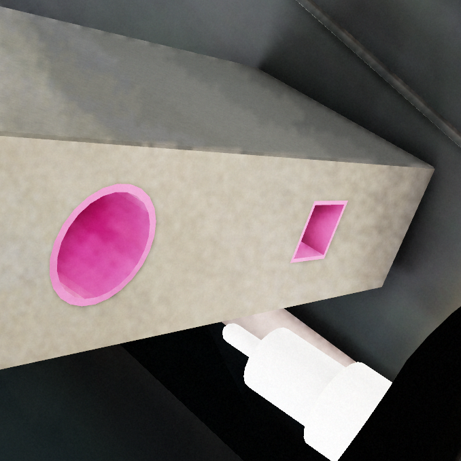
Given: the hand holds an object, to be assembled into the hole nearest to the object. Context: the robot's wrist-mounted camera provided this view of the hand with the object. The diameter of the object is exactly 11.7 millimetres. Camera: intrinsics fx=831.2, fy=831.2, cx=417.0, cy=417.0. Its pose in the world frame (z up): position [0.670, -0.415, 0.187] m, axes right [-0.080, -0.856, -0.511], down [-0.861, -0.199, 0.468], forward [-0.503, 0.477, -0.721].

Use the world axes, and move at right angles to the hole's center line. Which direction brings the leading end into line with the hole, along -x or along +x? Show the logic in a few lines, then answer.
Move toward the bottom of the picture ≈ -0.3 mm, along [-0.65, 0.29, 0.70]
Move to the far side ≈ -4.4 mm, along [-0.64, 0.28, -0.72]
x: -0.3 × -0.65 + -4.4 × -0.64 = 3.0 mm
Answer: +x
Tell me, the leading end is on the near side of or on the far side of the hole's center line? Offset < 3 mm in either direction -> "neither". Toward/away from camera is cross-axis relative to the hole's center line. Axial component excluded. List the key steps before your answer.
Leading end at (225, 328), hole at (105, 246)
Gap along the axis ≈ 17.7 mm
Pushed straight in, it lands at (122, 260)
Its miss has a component of 21.7 px to the far side
Scale that way ≈ 4.94 px/mm
Offset = 21.7 / 4.94 = 4.4 mm
Answer: Far side
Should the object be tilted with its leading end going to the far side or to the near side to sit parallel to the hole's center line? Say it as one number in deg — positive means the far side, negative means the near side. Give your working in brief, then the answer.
If it were straight, the object would be seen about 62° from end-on
It's seen about 61° from end-on
Its back end leans 62 - 61 = 1° to the near side, so its leading end points to the far side
Answer: -1
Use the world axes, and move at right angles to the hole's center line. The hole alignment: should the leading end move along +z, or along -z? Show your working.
Move toward the bottom of the picture ≈ -0.3 mm, along [-0.65, 0.29, 0.70]
Move to the far side ≈ -4.4 mm, along [-0.64, 0.28, -0.72]
z: -0.3 × 0.7 + -4.4 × -0.72 = 3.0 mm
Answer: +z
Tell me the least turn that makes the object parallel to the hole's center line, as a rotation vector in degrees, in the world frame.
[2, -1, -1]
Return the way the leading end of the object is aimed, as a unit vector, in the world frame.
[0.39, 0.92, -0.03]
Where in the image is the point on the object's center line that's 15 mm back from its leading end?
(316, 391)
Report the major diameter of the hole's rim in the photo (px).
119 px
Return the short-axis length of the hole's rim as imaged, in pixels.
77 px
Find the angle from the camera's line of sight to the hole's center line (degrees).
53°
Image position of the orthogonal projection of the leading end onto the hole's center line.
(211, 317)
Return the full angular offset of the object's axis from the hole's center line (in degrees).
2°
